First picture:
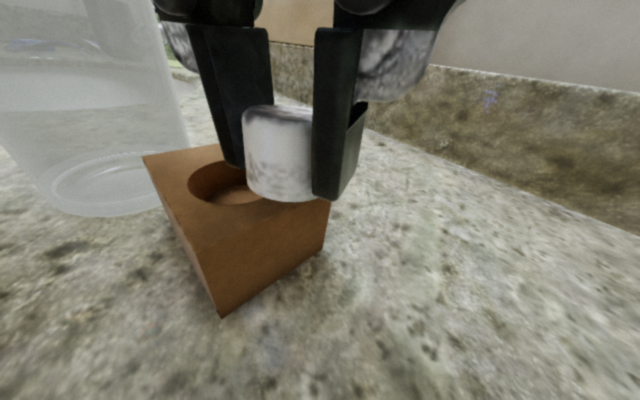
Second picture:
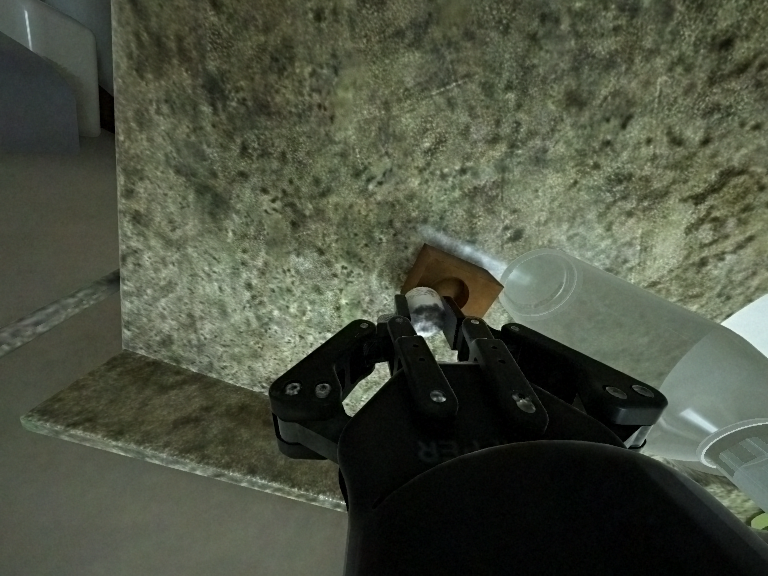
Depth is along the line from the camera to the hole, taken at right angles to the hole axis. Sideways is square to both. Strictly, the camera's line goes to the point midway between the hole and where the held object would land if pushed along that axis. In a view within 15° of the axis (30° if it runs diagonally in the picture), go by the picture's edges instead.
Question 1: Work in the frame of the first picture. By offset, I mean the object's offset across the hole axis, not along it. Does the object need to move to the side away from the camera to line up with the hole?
Yes
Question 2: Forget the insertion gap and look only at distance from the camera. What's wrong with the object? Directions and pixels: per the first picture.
Too close to the camera.
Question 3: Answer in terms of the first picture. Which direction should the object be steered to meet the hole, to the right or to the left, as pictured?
It should be steered to the left.
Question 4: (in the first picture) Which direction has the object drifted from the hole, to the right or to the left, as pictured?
It has drifted to the right.
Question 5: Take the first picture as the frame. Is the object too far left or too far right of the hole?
right
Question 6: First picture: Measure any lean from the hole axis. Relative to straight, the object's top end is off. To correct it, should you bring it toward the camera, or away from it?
toward
